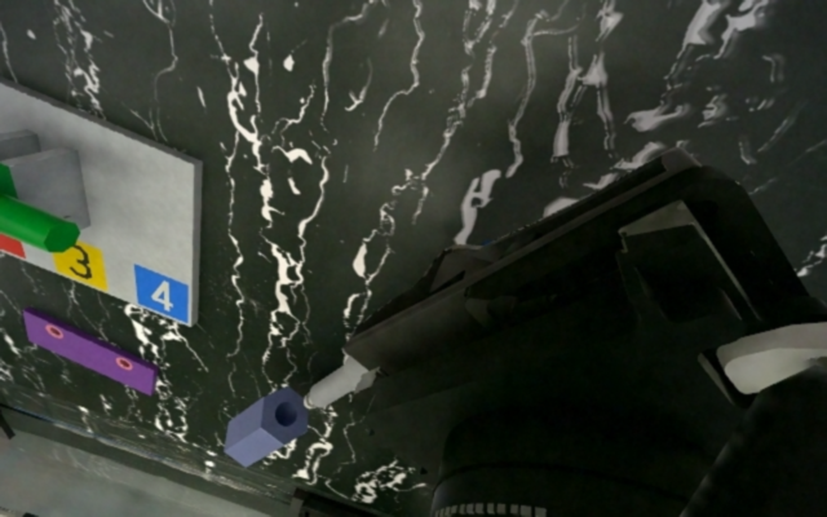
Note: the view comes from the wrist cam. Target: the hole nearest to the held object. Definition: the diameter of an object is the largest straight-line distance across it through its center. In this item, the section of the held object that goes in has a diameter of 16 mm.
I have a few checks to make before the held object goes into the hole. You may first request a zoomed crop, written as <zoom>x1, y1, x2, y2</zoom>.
<zoom>240, 340, 370, 470</zoom>
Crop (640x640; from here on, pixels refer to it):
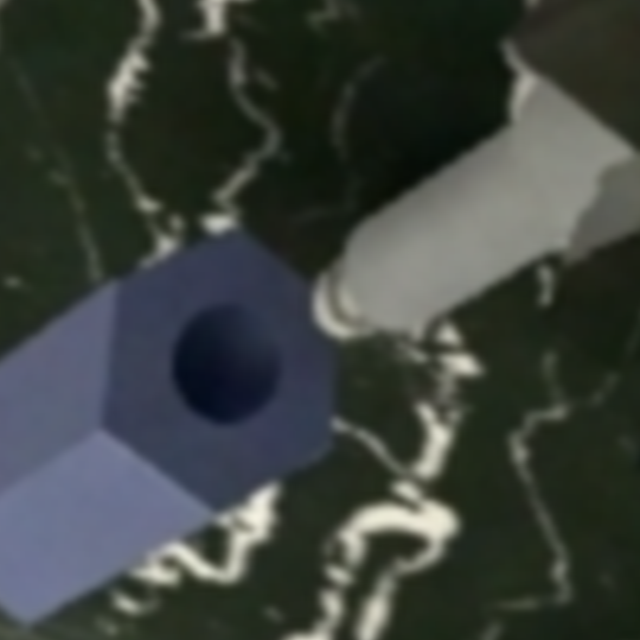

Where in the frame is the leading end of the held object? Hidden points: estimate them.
(338, 307)

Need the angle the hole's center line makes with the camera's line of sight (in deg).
33

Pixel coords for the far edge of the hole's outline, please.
(273, 334)

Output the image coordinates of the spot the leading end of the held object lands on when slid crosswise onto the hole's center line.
(295, 319)

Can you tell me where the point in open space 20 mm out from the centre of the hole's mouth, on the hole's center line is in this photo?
(304, 314)

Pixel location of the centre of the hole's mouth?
(227, 363)

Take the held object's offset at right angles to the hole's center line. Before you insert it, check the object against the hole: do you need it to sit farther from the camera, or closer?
Closer

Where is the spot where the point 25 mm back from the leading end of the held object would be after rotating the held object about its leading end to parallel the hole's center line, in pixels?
(441, 242)

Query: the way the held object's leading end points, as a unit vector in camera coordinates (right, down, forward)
[-0.69, 0.54, 0.48]

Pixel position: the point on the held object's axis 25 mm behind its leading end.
(439, 244)

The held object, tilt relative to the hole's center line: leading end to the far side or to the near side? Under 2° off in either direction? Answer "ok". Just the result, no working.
ok

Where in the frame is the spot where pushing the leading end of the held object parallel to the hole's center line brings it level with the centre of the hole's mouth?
(270, 350)
